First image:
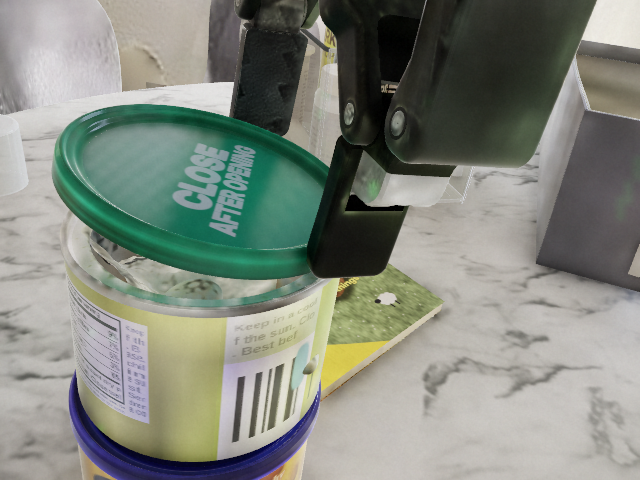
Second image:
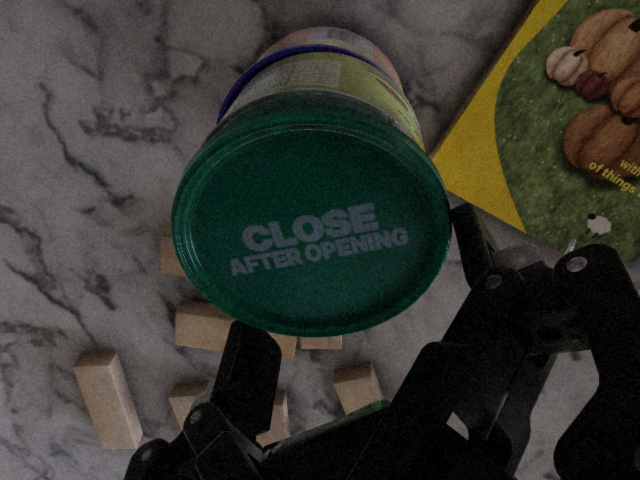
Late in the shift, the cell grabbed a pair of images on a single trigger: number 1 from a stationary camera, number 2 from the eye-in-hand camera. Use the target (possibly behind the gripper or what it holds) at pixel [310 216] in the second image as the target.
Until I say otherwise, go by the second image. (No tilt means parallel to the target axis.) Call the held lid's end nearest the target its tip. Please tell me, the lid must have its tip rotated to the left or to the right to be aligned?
To the right.
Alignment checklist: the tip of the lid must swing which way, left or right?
right
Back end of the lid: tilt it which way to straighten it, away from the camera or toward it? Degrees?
Toward the camera, 10.4°
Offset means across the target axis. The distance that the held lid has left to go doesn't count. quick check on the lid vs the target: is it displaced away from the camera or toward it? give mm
toward the camera, 0.6 mm
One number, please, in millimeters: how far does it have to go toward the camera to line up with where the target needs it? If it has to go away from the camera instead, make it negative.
-0.6 mm
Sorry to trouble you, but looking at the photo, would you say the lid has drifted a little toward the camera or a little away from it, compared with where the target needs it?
toward
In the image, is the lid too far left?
No
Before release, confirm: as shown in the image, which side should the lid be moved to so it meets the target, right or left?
Left
